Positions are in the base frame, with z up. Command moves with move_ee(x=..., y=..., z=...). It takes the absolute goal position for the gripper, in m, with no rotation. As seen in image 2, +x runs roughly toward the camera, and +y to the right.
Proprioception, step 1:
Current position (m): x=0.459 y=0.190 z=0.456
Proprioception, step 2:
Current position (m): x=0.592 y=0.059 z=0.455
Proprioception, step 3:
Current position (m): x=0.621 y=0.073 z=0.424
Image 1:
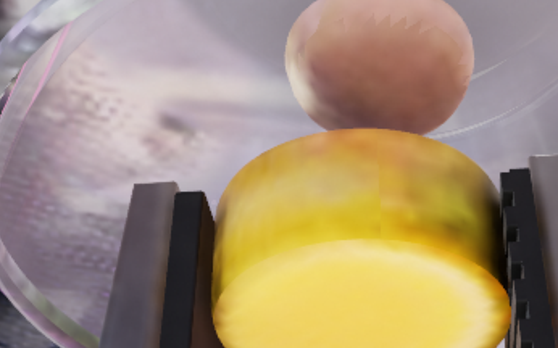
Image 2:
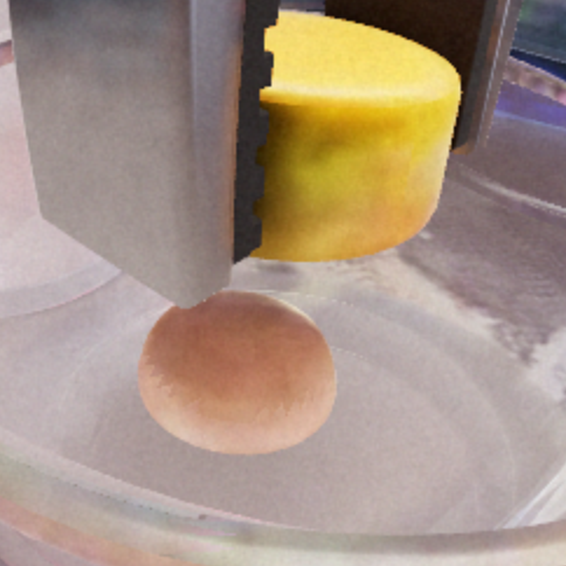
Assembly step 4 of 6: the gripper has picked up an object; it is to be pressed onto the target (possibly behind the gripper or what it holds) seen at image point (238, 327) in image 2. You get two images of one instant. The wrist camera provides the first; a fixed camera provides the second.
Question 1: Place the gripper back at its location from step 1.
move_ee(x=0.459, y=0.190, z=0.456)

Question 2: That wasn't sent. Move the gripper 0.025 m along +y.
move_ee(x=0.621, y=0.098, z=0.424)

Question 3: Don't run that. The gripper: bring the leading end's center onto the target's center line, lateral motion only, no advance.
move_ee(x=0.622, y=0.069, z=0.424)
